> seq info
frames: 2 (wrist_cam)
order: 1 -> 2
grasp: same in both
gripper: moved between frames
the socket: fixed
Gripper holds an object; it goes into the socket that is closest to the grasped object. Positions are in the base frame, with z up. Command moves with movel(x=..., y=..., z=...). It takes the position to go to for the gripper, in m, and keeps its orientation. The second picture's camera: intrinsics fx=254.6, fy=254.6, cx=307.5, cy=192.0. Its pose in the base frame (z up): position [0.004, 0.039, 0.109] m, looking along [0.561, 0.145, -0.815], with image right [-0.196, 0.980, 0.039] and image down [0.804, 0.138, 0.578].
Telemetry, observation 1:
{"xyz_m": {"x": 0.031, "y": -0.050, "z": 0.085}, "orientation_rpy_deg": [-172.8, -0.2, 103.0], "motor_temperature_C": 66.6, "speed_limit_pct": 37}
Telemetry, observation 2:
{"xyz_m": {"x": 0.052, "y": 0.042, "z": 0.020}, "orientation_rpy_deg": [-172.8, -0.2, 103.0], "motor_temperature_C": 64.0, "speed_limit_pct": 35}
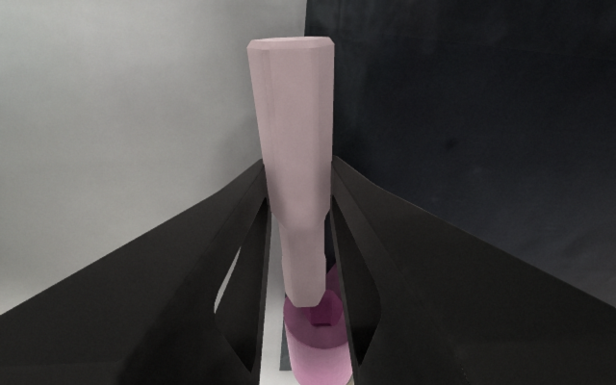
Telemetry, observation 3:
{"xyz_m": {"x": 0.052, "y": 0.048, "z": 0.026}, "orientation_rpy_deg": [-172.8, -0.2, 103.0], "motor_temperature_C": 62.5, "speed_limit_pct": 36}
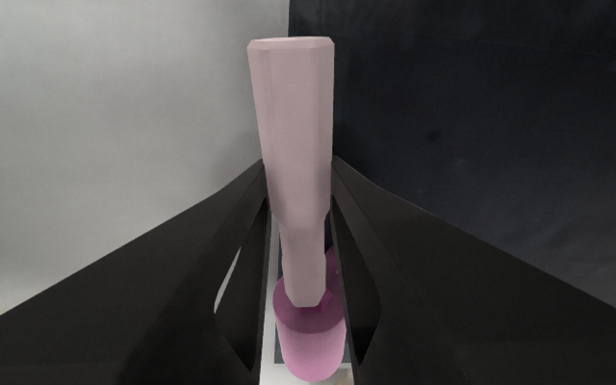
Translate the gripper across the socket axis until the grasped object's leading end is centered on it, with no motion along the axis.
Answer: movel(x=0.051, y=0.050, z=0.023)
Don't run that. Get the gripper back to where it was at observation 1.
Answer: movel(x=0.031, y=-0.050, z=0.085)
